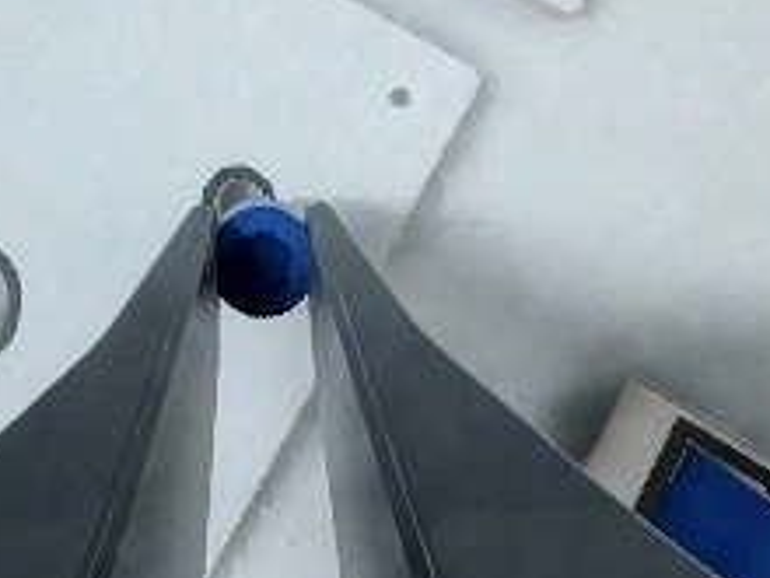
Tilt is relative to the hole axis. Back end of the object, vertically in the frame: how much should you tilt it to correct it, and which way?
5°, up

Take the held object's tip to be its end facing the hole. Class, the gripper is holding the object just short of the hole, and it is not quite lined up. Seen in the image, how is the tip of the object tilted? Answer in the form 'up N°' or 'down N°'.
up 5°

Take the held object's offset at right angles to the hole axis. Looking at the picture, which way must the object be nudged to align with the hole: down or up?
Up

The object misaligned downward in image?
Yes

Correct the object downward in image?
No

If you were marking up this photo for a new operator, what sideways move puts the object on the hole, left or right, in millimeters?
Left, 5.2 mm

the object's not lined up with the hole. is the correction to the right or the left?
to the left

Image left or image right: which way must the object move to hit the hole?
Image left

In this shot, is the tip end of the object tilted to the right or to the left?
It's tilted to the left.

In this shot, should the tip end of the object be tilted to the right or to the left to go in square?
It should be tilted to the right.
